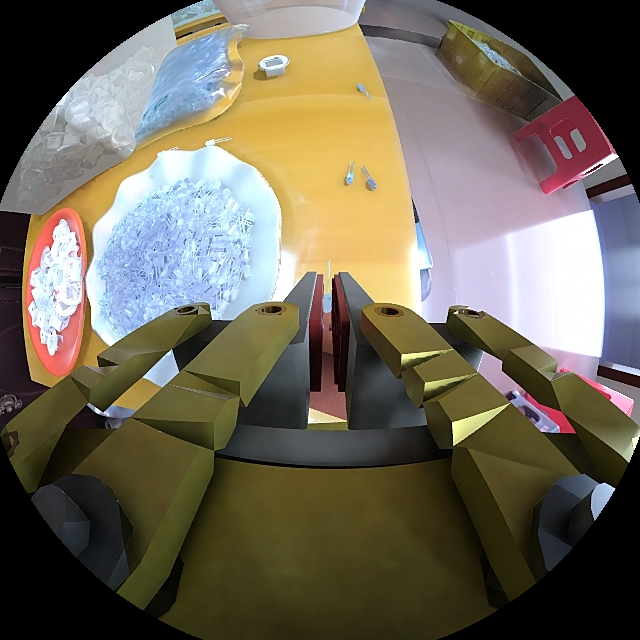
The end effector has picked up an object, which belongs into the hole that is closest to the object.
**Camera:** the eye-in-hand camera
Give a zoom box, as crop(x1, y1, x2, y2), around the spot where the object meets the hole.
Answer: crop(270, 240, 390, 360)
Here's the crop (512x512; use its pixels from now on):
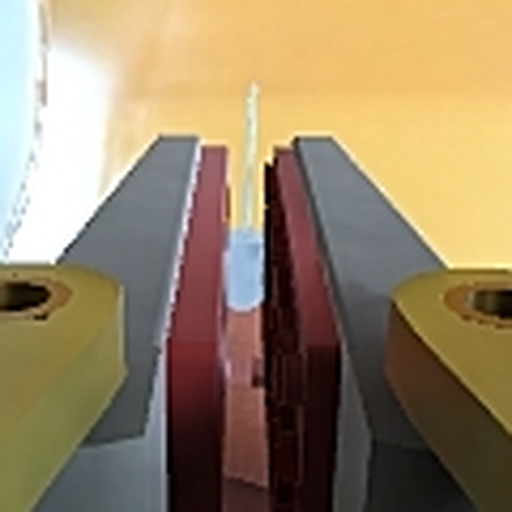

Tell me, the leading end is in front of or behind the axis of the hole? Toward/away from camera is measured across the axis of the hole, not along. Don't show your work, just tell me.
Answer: In front

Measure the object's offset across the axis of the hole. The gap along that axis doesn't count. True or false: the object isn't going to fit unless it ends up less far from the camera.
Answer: False

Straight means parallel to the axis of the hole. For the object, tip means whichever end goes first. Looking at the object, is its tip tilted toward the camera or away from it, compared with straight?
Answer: toward

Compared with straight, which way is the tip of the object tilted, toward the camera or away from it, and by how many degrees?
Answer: Toward the camera, 4°
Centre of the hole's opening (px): (254, 371)
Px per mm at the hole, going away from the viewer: 4.0
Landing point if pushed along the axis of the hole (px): (235, 396)
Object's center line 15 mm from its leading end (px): (248, 177)
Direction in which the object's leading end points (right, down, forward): [-0.03, 0.92, 0.39]
